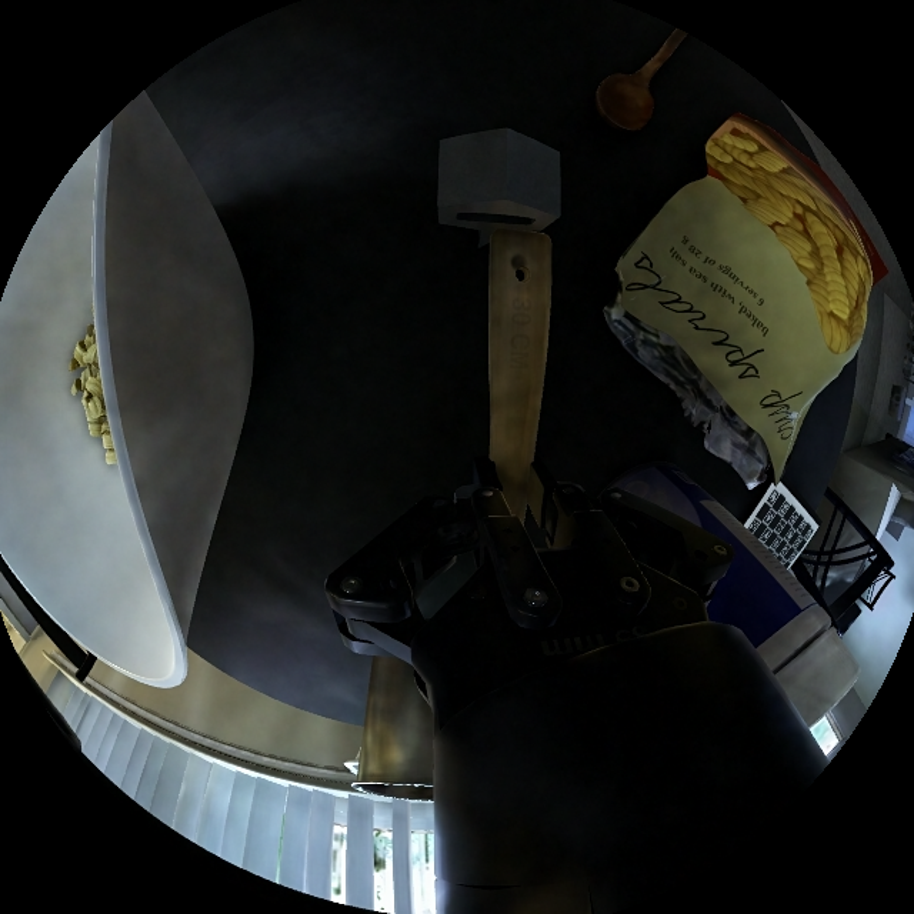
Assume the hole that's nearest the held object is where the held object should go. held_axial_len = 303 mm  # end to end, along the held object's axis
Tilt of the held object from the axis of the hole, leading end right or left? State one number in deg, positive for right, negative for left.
-1
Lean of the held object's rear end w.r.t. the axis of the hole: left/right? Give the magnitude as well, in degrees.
1° right
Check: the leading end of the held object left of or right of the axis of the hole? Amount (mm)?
9.8 mm right
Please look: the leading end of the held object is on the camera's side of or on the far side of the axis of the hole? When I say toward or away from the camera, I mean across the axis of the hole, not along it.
far side
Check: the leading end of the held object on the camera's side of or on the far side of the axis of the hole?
far side
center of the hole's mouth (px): (495, 218)
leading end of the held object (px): (520, 231)
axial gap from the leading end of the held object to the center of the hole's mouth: 1.0 mm
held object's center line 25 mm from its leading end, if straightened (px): (518, 287)
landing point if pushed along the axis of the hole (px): (520, 229)
